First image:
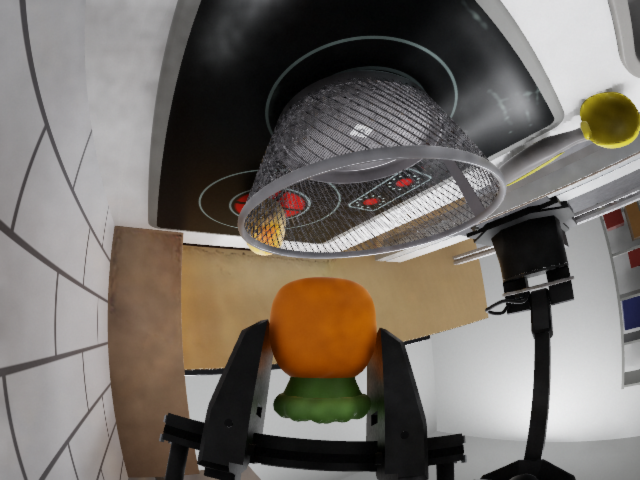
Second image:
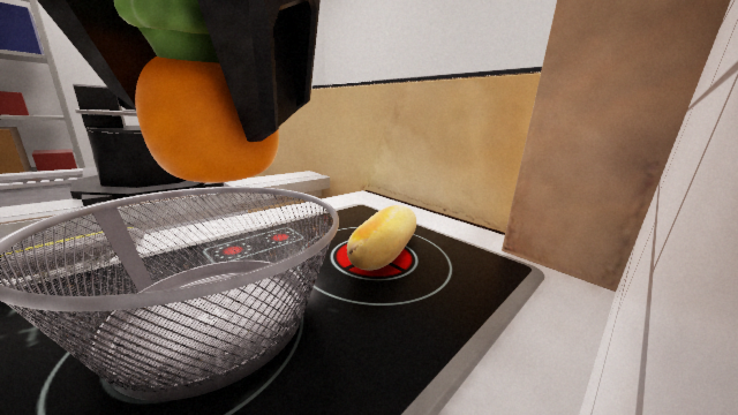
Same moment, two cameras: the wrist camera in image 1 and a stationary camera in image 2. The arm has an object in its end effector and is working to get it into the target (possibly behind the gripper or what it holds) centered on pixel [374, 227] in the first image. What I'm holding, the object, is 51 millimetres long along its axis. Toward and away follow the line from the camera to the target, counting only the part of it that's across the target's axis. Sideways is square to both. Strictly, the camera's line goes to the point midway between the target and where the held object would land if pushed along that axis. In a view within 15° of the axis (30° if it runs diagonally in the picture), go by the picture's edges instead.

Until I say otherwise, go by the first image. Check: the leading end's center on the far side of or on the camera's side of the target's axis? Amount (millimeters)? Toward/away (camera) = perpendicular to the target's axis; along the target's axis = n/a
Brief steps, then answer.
The first image: leading end at x=323, y=287, target at x=374, y=227
The second image: leading end at x=223, y=167, target at x=201, y=217
Let g be the gap along the axis, d the offset away from the first image's camera, and s the offset to the right in the first image
s ≈ -24.5 mm
In the first image it looks 20.3 mm out along the axis: 0.95 g + 0.31 d + 0.03 s = 20.3
In the second image it looks 9.3 mm across the axis (right is positive): 0.63 d - 0.77 s = 9.3
Solving: g = 27.1 mm, d = -15.2 mm
Answer: camera's side, 15.2 mm

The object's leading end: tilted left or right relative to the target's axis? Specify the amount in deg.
right, 4 degrees

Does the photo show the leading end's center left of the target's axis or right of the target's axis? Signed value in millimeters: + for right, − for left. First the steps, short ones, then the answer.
Leading end at x=323, y=287, target at x=374, y=227
Gap along the axis ≈ 27.1 mm
Pushed straight in, it lands at x=317, y=222
Its miss has a component of 55.8 px left
Scale that way ≈ 2.28 px/mm
Offset = 55.8 / 2.28 = 24.5 mm
Answer: -24.5

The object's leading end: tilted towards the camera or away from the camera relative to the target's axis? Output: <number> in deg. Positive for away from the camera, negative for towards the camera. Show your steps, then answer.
If it were straight, the object would be seen about 83° from end-on
It's seen about 73° from end-on
Its tail end leans 83 - 73 = 10° towards the camera, so its leading end points away from the camera
Answer: +10
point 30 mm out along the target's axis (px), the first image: x=383, y=291
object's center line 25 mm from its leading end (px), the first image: x=322, y=351
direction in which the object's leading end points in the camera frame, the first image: [0.01, -0.90, 0.44]
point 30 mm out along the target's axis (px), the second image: x=190, y=151
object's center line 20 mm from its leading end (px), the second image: x=213, y=110
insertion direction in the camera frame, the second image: [-0.04, 0.95, 0.32]
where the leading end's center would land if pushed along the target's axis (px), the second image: x=232, y=235
